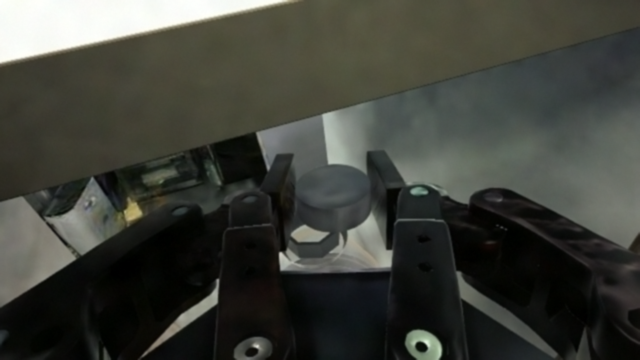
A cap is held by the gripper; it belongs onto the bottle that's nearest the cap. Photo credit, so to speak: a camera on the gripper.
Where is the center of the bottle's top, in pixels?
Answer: [310, 223]
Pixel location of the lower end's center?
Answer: [334, 207]
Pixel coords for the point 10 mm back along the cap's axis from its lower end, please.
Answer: [332, 186]
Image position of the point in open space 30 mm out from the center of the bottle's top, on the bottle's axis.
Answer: [298, 161]
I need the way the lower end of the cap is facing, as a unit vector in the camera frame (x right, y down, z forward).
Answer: [0.09, 0.82, 0.57]
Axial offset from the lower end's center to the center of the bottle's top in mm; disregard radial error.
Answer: 3.5 mm
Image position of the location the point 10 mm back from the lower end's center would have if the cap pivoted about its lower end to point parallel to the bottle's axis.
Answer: [332, 188]
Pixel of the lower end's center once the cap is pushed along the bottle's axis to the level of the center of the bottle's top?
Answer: [335, 214]
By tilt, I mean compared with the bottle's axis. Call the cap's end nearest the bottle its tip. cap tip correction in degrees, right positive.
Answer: 2
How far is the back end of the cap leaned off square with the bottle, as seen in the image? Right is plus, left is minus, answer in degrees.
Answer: 2°
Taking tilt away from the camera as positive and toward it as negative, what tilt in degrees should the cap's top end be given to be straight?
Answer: -6°
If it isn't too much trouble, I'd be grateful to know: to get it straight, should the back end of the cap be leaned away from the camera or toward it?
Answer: Toward
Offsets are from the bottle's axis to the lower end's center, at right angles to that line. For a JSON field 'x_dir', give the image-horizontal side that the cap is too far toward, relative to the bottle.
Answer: right
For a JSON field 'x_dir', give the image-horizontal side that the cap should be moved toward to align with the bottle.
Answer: left
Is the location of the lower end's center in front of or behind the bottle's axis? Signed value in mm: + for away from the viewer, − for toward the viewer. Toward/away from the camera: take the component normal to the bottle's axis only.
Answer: 2.5
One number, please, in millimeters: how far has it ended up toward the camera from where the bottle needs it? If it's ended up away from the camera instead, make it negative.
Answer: -2.5 mm
